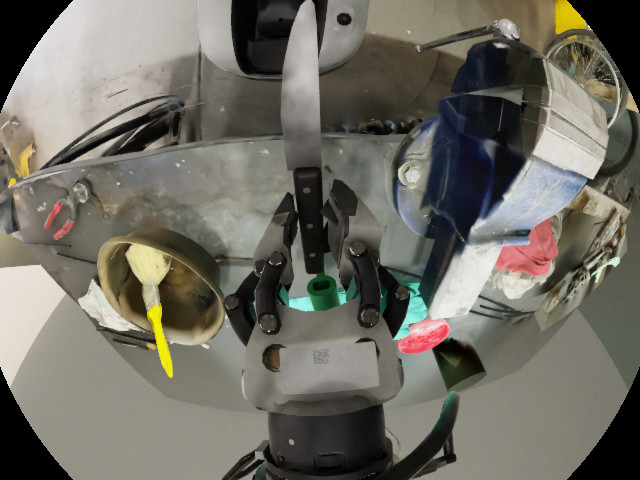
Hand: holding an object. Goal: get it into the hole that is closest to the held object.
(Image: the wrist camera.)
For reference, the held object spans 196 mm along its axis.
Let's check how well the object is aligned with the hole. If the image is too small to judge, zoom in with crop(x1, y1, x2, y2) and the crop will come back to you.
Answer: crop(240, 180, 390, 330)
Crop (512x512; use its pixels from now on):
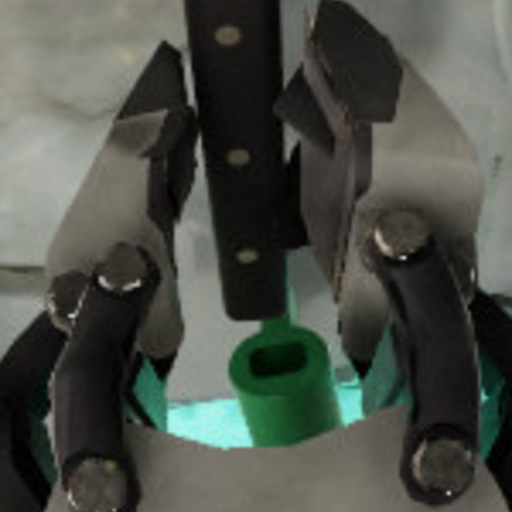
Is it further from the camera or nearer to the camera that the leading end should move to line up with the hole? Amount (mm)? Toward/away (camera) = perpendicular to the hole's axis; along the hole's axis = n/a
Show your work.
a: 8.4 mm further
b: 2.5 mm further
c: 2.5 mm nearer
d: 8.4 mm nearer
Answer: Leading end at (256, 307), hole at (277, 359)
Gap along the axis ≈ 28.2 mm
Pushed straight in, it lands at (277, 380)
Its miss has a component of 20.3 px nearer to the camera
Scale that way ≈ 2.41 px/mm
Offset = 20.3 / 2.41 = 8.4 mm
Answer: a
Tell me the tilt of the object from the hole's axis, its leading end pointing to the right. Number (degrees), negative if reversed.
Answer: -6
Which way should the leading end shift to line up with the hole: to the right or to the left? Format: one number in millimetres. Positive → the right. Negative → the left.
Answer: +1.7
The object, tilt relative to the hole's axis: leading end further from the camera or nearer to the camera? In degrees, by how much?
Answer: 17° further
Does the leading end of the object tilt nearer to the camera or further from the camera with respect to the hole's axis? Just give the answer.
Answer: further
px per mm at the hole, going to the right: 3.4
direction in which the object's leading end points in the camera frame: [0.03, 0.66, 0.75]
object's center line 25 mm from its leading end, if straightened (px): (235, 231)
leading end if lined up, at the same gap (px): (257, 286)
